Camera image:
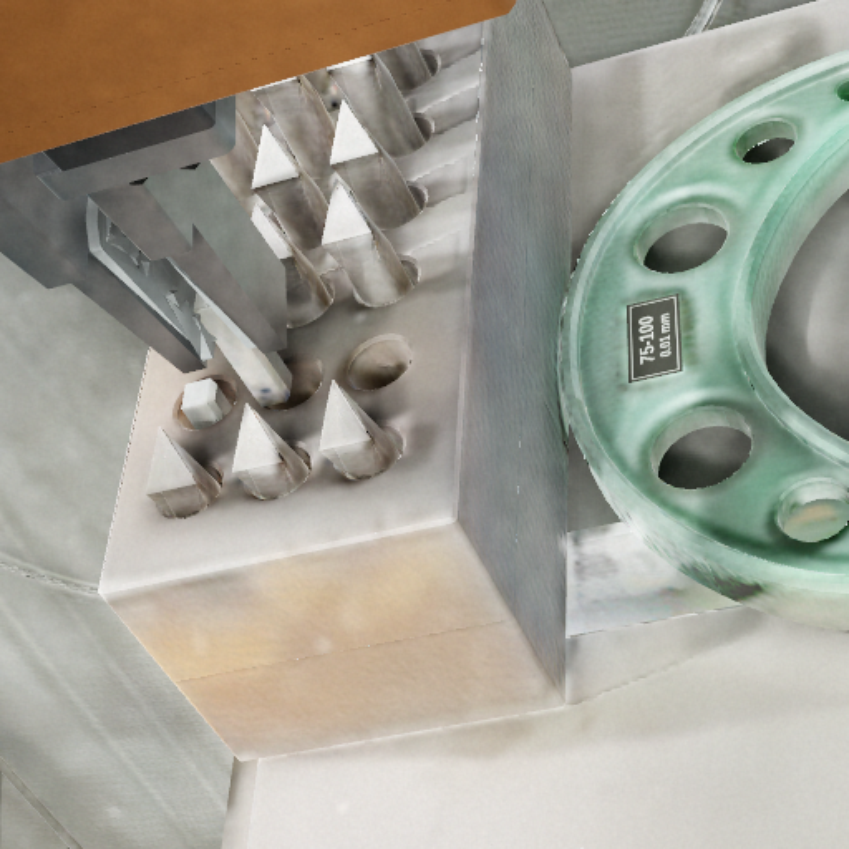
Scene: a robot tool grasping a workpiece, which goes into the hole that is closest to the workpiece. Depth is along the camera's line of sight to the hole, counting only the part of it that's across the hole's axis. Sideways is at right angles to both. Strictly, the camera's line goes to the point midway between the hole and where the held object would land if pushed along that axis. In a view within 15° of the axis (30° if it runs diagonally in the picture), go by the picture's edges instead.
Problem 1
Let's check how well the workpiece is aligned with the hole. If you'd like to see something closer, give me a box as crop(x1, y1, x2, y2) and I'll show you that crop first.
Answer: crop(170, 300, 340, 470)
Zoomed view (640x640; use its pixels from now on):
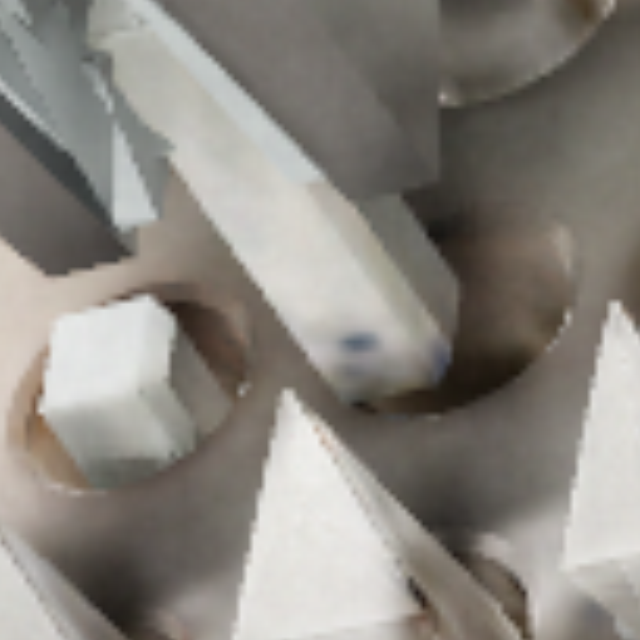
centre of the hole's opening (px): (452, 311)
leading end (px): (407, 343)
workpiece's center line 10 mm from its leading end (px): (315, 210)
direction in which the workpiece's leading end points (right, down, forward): [0.37, 0.60, 0.71]
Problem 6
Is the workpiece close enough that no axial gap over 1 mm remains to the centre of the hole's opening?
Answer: yes
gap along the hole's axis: 0 mm
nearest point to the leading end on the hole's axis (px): (449, 307)
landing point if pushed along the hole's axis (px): (410, 347)
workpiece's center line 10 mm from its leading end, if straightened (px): (317, 202)
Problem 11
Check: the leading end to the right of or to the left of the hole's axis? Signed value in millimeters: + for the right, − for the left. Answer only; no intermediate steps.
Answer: -3
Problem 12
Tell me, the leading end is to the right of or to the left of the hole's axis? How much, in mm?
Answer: left, 3 mm
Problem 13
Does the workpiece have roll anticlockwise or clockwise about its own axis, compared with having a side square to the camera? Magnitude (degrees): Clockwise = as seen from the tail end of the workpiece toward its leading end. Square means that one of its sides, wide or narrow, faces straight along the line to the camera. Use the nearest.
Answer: clockwise, 31°
